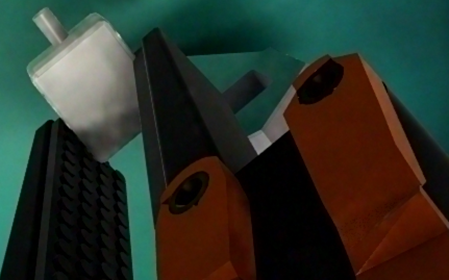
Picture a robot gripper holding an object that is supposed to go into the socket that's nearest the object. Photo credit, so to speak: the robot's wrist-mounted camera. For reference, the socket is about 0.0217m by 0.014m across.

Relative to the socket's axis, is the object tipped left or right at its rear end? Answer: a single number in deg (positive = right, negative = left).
0
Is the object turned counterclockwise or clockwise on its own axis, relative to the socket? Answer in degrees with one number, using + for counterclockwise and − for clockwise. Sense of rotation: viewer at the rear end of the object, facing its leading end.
0
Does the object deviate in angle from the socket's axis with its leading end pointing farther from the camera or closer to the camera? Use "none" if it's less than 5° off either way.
none
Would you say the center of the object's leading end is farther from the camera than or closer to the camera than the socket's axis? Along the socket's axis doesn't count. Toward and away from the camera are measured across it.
Closer
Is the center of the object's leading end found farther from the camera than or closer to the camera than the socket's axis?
Closer
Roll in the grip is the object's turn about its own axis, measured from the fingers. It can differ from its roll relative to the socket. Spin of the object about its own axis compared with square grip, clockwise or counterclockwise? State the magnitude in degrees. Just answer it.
14° counterclockwise
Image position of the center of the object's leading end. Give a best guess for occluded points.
(132, 129)
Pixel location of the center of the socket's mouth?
(226, 104)
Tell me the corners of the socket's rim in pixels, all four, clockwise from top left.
(181, 127), (251, 68), (274, 81), (199, 144)
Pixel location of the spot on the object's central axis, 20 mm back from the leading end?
(72, 54)
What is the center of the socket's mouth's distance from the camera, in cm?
18.7 cm
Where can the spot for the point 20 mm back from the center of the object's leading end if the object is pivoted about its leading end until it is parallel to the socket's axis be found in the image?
(73, 53)
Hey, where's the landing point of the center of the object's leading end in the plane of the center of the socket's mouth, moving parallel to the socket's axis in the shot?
(175, 183)
